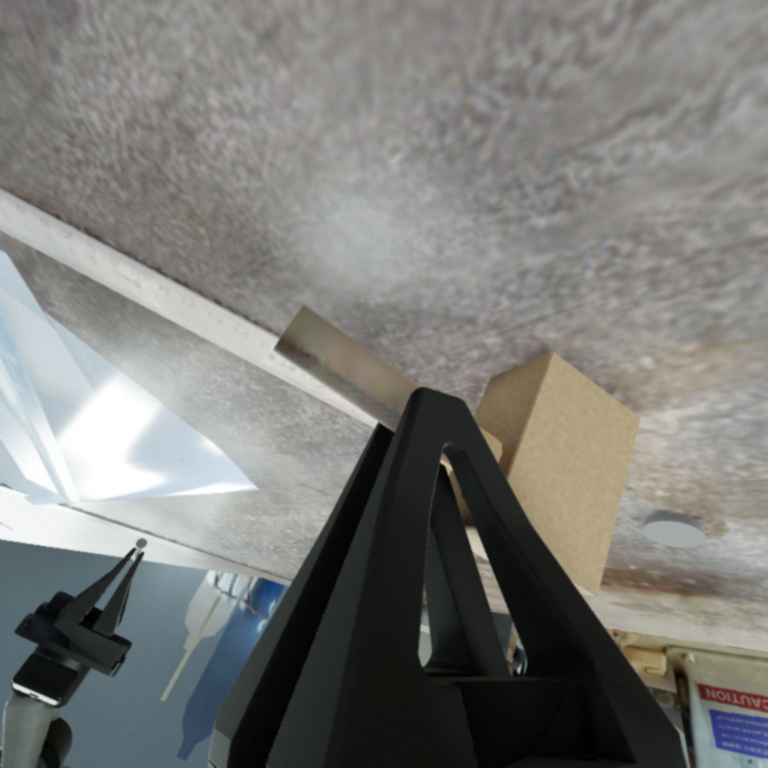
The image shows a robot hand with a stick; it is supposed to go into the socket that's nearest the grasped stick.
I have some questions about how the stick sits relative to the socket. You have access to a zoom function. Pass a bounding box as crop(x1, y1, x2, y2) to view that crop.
crop(260, 280, 580, 600)
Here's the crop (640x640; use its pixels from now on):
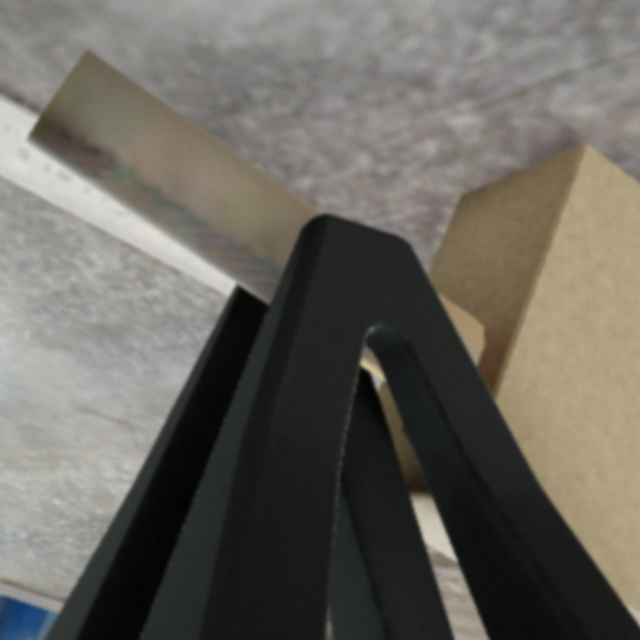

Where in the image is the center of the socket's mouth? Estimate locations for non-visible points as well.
[439, 393]

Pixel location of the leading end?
[448, 362]

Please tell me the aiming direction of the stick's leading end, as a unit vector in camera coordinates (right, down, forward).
[0.81, 0.55, 0.21]

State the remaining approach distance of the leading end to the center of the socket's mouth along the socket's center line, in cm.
0.50 cm

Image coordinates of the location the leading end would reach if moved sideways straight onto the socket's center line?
[412, 375]

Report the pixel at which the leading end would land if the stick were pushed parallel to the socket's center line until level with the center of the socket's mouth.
[476, 381]

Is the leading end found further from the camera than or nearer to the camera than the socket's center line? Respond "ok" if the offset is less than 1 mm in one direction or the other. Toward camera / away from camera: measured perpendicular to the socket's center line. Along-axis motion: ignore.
Nearer

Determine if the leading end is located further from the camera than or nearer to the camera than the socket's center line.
Nearer
